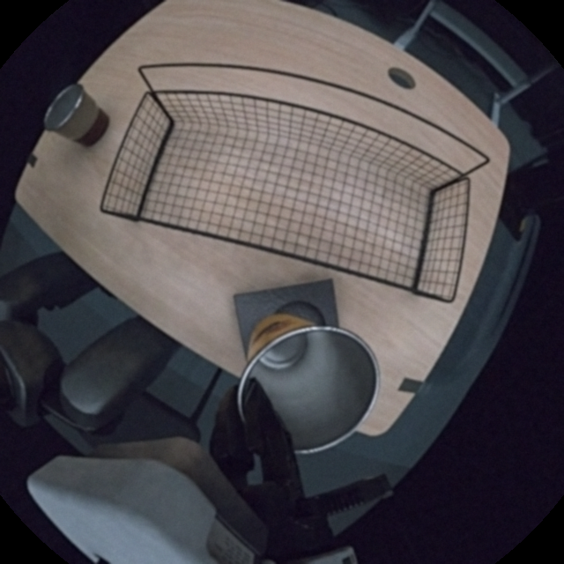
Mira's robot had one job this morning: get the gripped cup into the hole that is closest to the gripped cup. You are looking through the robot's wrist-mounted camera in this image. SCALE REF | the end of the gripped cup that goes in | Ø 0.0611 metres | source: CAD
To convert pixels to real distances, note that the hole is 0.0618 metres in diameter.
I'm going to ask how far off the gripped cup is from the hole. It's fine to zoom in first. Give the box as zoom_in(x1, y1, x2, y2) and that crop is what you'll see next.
zoom_in(180, 250, 360, 430)
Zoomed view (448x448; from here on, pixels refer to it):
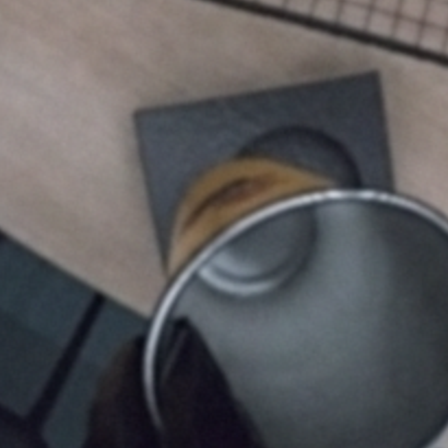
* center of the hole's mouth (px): (292, 195)
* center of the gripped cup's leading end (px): (249, 231)
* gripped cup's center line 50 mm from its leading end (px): (276, 275)
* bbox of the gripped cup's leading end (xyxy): [176, 159, 320, 298]
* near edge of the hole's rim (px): (278, 127)
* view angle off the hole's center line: 16°
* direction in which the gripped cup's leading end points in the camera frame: [-0.17, -0.04, 0.98]
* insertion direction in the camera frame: [-0.03, -0.06, 1.00]
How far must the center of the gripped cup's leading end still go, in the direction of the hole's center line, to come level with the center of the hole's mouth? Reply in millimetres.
Hard to tell at this size: probably 7 to 35 mm. A closer look would help.
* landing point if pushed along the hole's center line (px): (248, 214)
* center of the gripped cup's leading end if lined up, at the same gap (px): (298, 211)
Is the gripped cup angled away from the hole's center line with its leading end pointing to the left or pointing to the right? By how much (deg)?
left, 8°
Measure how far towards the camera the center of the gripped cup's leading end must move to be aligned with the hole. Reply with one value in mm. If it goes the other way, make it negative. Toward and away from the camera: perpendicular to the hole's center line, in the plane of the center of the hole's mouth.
3.7
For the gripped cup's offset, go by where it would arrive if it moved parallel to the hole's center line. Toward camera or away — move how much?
3.7 mm toward the camera.
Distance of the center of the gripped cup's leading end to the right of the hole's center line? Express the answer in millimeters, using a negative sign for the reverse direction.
-20.6
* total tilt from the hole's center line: 8°
